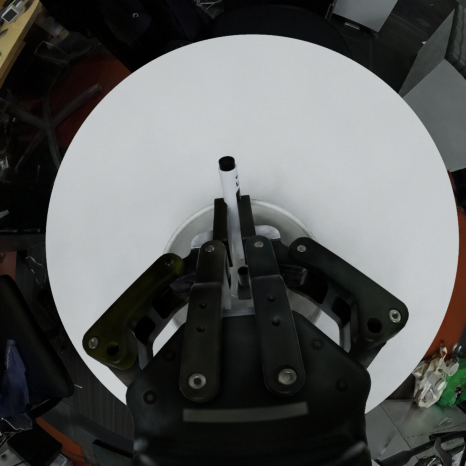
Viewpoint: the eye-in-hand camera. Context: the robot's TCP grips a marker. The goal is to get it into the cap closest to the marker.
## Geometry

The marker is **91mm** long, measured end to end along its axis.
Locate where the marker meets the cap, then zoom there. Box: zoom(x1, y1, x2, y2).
zoom(190, 200, 290, 300)
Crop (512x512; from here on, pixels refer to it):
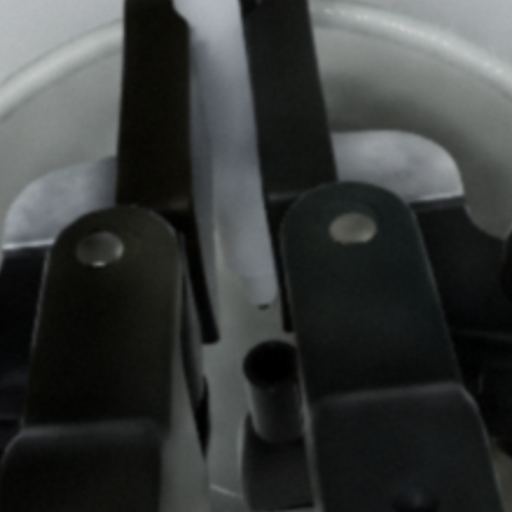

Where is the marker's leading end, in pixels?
(264, 308)

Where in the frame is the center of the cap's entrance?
(272, 364)

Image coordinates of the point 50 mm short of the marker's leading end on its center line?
(230, 84)

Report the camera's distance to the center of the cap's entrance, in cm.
19.8 cm

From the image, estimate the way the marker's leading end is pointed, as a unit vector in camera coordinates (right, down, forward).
[0.11, 0.64, 0.76]

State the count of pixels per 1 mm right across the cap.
6.0

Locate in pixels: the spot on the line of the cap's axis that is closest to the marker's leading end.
(262, 300)

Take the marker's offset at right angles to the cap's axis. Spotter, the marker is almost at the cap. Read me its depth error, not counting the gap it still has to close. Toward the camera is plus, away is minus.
+1.7 mm

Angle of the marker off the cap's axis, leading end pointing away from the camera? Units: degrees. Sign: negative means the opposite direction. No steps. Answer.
4

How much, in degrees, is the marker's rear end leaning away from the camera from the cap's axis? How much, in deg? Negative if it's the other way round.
-4
